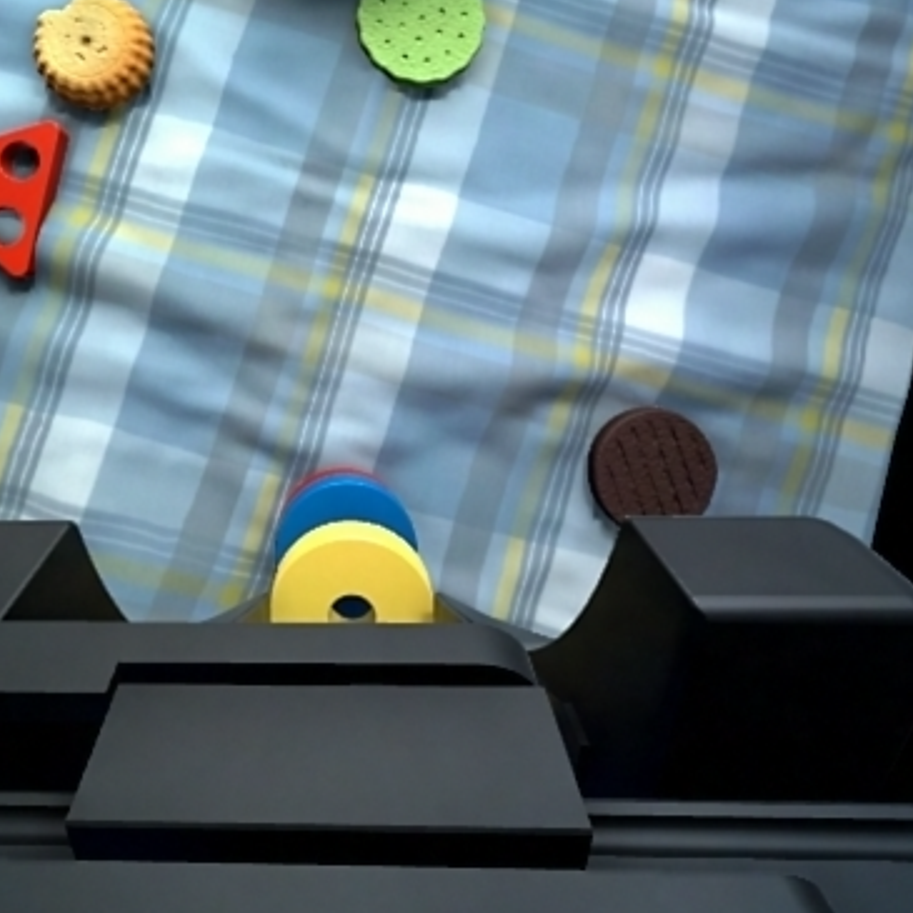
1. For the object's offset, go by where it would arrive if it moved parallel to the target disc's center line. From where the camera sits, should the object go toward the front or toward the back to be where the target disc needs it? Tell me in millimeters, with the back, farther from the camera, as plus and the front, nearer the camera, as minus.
-4.4 mm
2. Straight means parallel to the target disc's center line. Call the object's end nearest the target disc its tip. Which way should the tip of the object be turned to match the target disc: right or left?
Left
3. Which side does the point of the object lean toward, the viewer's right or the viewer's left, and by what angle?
The viewer's right, 5.5°
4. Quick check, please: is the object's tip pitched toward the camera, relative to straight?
Yes
